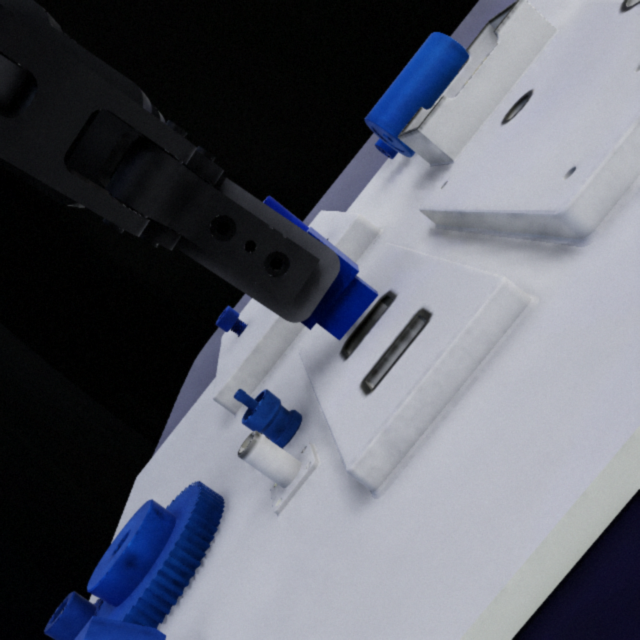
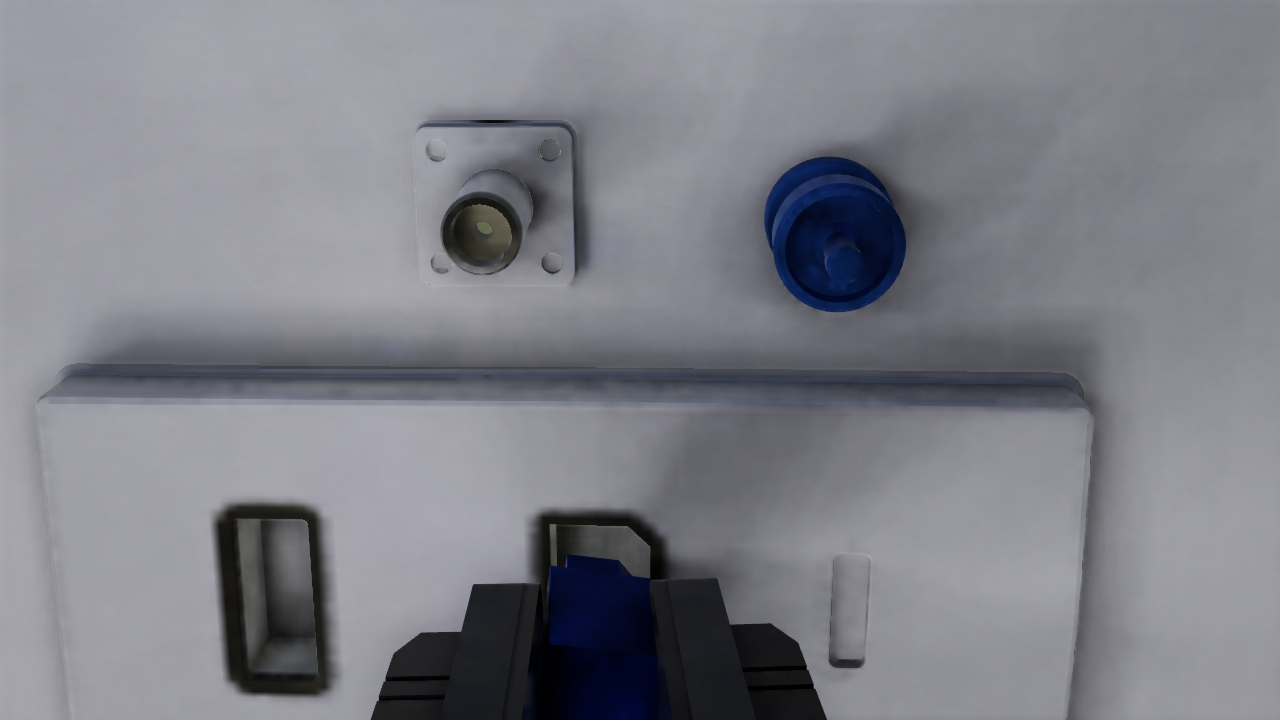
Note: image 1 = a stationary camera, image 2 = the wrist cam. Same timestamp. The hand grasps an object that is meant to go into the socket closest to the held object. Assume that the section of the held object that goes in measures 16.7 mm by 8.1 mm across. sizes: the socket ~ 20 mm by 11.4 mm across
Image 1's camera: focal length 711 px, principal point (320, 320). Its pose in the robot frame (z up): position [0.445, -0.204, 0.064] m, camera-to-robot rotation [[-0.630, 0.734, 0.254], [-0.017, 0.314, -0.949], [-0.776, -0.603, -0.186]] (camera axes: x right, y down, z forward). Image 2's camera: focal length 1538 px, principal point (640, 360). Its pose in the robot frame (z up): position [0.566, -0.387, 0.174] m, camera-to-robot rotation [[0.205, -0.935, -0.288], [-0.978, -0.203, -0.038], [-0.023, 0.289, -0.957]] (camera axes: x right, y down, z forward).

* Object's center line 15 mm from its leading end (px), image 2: (594, 693)
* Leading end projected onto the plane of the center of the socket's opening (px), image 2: (593, 610)
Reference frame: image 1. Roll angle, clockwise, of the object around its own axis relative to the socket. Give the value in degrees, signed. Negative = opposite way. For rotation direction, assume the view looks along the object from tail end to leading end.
8.1
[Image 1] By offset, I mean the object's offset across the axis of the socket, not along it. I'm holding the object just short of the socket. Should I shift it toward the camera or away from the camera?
I should shift it away from the camera.
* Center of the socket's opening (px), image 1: (367, 324)
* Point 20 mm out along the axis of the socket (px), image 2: (590, 694)
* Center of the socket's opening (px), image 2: (600, 606)
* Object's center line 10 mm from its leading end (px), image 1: (330, 293)
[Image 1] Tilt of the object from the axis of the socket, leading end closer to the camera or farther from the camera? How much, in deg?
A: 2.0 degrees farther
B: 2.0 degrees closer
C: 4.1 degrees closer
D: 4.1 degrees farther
C
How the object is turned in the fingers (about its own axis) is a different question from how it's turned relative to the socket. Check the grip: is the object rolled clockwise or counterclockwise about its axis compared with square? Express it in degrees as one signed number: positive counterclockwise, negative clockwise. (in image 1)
-8.8
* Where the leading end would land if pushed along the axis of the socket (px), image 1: (368, 323)
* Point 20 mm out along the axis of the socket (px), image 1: (311, 280)
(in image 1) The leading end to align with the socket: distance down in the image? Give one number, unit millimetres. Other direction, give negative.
0.5
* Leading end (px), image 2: (592, 625)
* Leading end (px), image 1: (358, 315)
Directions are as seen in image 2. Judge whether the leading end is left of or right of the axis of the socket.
Left
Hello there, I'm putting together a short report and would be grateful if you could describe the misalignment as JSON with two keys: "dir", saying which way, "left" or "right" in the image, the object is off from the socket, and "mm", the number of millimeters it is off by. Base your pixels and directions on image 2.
{"dir": "left", "mm": 0.7}
